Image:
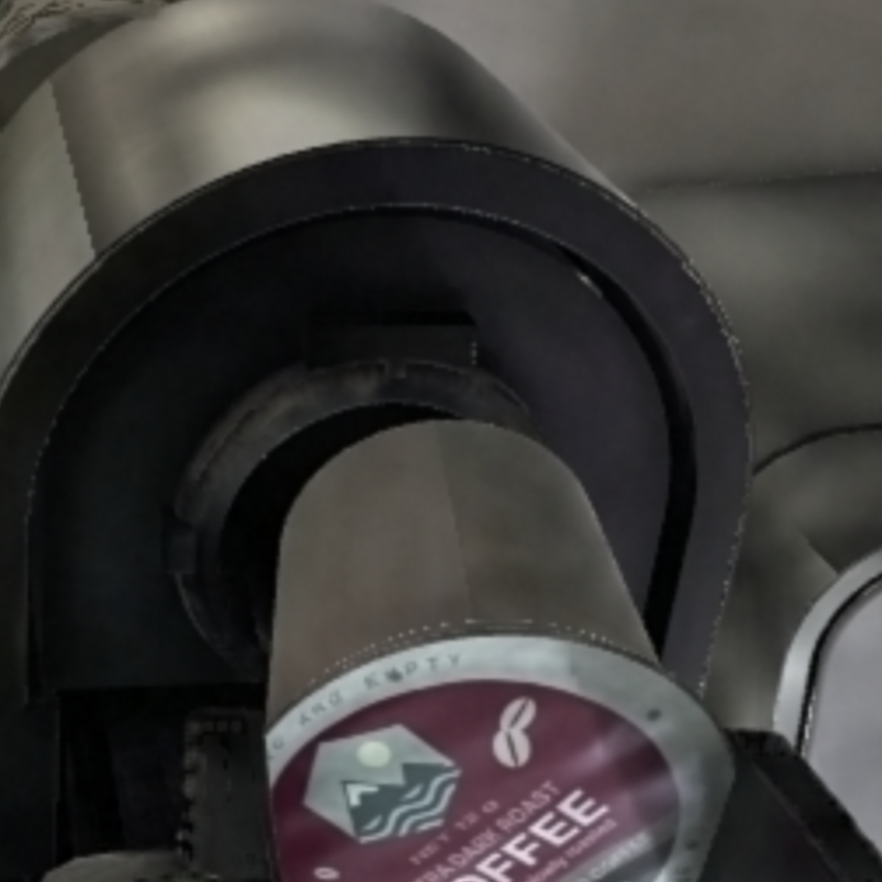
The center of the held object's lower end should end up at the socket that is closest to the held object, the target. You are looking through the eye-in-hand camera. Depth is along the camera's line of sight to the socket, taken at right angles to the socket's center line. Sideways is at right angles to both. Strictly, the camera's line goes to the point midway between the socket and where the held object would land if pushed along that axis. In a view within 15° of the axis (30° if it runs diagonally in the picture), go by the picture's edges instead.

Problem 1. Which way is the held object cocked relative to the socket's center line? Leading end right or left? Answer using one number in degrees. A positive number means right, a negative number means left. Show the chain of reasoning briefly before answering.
Leading end at (436, 548)
30 mm back along its center line: (465, 723)
If it were straight, that would be at (512, 693)
The difference has a component of 55.9 px left
At about 9.65 px/mm, that's 55.9 / 9.65 = 5.8 mm
Its tail end leans asin(5.8 / 30) = 11° that way, so its leading end points right
Answer: 11

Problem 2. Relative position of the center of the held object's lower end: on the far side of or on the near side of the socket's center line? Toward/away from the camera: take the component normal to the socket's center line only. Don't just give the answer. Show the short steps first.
Leading end at (436, 548), socket at (375, 548)
Gap along the axis ≈ 38.4 mm
Pushed straight in, it lands at (363, 408)
Its miss has a component of 130.8 px to the near side
Scale that way ≈ 6.07 px/mm
Offset = 130.8 / 6.07 = 21.5 mm
Answer: Near side

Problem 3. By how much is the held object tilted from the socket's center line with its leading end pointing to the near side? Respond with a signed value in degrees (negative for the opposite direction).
3

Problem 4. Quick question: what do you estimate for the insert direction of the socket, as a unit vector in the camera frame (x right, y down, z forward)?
[-0.17, -0.51, 0.85]

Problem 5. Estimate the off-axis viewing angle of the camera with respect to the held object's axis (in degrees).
38°

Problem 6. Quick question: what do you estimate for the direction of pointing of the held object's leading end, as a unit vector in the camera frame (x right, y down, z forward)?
[-0.01, -0.62, 0.79]
